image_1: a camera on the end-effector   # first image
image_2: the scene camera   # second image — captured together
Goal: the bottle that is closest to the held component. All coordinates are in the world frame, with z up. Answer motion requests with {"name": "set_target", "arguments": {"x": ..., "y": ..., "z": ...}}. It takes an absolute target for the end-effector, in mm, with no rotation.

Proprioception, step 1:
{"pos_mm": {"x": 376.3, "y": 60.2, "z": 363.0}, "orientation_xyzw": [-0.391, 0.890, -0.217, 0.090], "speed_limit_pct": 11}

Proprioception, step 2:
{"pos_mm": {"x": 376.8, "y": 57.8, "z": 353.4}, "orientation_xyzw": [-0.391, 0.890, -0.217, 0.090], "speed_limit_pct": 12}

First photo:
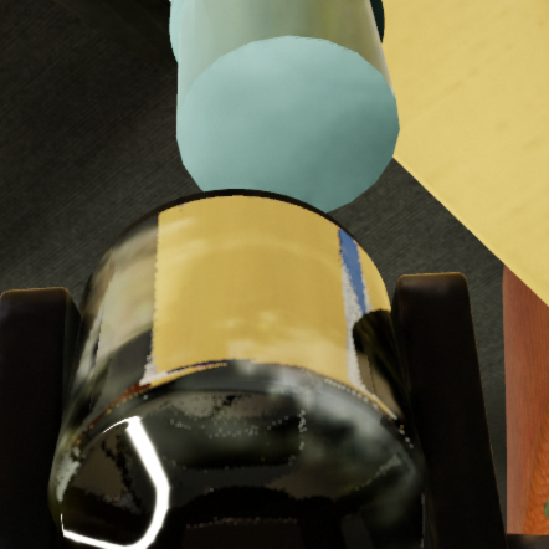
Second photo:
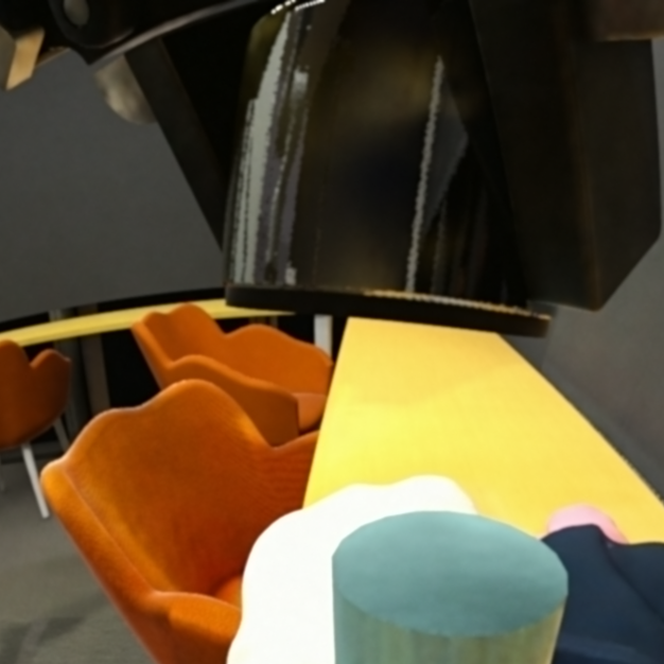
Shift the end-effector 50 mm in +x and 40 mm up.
{"name": "set_target", "arguments": {"x": 426.8, "y": 57.8, "z": 393.4}}
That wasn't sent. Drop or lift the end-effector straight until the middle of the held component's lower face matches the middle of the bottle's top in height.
{"name": "set_target", "arguments": {"x": 376.8, "y": 57.8, "z": 321.4}}
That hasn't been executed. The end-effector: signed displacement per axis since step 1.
{"x": 0.5, "y": -2.4, "z": -9.6}
